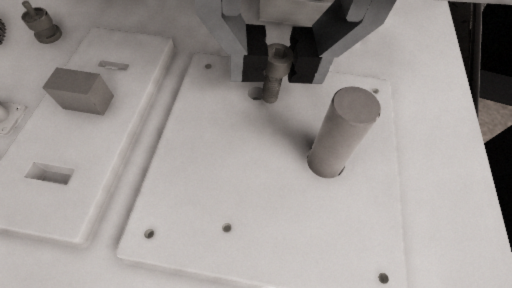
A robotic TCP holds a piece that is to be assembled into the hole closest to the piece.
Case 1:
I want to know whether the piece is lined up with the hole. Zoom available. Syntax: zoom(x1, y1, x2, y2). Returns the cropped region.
zoom(230, 40, 330, 140)
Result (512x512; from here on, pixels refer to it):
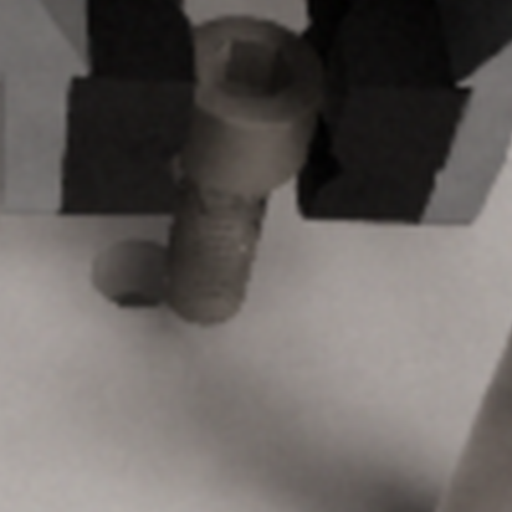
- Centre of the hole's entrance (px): (135, 272)
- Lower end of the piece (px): (201, 294)
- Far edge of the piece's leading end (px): (203, 262)
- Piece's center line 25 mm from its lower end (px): (243, 100)
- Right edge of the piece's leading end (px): (243, 299)
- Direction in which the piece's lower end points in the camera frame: [-0.09, 0.50, 0.86]
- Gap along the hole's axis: 3 mm
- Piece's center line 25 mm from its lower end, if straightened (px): (221, 103)

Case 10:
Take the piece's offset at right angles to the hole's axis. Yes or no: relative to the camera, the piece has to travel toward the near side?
No

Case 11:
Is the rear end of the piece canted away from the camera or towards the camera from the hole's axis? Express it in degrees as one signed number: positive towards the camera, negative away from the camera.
-1

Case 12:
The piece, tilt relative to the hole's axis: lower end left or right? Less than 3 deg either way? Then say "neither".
Left

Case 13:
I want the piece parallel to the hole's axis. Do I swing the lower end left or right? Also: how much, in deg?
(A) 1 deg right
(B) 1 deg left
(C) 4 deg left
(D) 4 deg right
D
